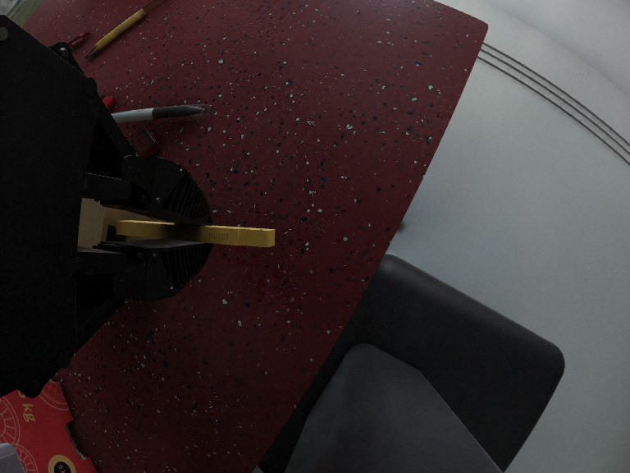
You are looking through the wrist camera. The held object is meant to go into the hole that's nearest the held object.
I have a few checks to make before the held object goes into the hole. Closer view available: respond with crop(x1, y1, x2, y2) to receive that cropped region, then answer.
crop(70, 170, 200, 300)
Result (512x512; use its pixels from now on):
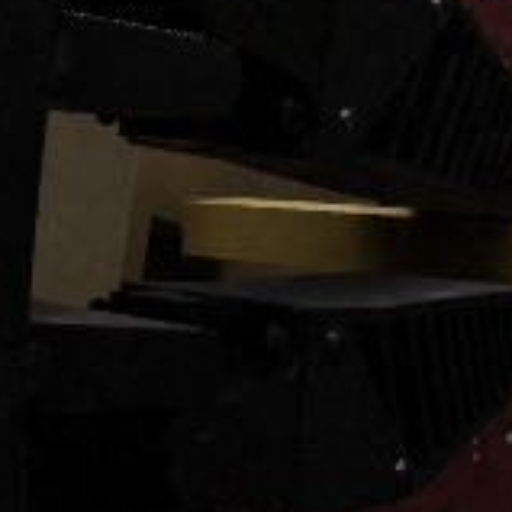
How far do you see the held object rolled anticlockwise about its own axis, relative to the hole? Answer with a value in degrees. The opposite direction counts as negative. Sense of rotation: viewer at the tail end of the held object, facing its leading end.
+14
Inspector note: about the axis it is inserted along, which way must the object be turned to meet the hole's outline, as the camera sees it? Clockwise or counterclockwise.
clockwise
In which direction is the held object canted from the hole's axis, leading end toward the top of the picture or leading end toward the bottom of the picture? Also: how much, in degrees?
up, 1°
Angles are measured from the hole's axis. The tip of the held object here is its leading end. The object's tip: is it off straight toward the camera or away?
Away, by 2°.
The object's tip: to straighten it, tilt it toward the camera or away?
Toward, by 2°.
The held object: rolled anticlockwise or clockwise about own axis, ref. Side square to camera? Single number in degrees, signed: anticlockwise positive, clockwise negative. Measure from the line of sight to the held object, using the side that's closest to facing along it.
+6
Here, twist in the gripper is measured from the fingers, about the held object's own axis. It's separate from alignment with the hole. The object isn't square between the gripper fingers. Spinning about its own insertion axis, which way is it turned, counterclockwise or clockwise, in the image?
counterclockwise
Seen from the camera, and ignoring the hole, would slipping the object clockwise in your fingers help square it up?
Yes
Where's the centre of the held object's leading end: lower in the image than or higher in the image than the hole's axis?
higher
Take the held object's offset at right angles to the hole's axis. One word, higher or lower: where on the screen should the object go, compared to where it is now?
lower
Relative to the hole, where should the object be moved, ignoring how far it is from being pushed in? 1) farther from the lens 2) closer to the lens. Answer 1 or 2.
2
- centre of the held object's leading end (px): [209, 225]
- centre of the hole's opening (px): [183, 266]
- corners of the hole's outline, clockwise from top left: [151, 215], [223, 237], [213, 314], [139, 298]
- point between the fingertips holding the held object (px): [481, 247]
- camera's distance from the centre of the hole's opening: 22.1 cm
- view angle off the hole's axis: 48°
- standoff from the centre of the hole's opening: 2.8 mm
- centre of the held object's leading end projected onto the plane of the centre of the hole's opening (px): [196, 225]
